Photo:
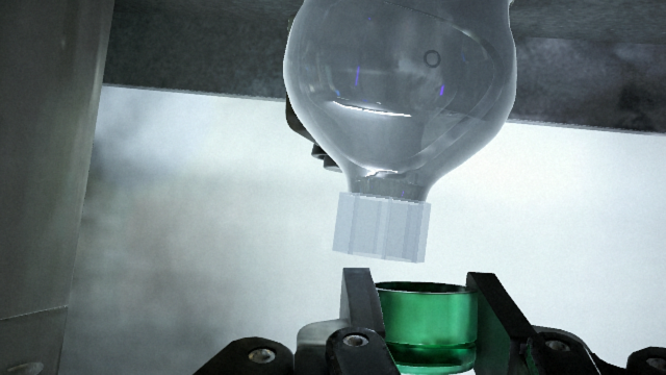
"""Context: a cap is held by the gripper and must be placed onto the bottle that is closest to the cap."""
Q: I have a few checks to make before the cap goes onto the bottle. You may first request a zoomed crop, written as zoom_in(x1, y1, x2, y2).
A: zoom_in(270, 85, 560, 375)
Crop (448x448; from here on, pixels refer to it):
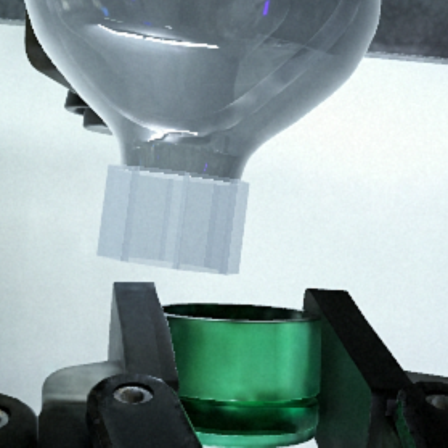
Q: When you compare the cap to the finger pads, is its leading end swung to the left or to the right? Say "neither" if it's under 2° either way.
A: neither
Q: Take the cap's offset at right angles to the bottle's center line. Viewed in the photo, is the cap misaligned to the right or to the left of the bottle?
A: Right
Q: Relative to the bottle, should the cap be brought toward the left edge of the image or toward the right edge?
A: It should be brought toward the left edge.
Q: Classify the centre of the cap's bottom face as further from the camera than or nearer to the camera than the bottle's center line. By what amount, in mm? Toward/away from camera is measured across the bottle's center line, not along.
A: Unclear from this view: somewhere between 9 mm nearer and 12 mm further. I'd look again from closer, or from another side.
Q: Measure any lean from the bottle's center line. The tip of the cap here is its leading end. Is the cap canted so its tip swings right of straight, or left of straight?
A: Left
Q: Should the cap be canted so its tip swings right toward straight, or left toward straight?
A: Right
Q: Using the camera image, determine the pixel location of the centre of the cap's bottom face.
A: (232, 311)
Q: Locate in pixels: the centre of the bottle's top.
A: (167, 265)
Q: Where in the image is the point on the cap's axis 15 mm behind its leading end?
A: (230, 399)
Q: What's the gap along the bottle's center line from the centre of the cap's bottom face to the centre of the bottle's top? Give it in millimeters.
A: 6 mm
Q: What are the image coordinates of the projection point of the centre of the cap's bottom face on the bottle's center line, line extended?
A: (163, 300)
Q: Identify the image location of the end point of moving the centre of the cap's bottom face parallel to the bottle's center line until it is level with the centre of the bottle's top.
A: (236, 275)
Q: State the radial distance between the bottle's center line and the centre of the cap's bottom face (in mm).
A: 12 mm
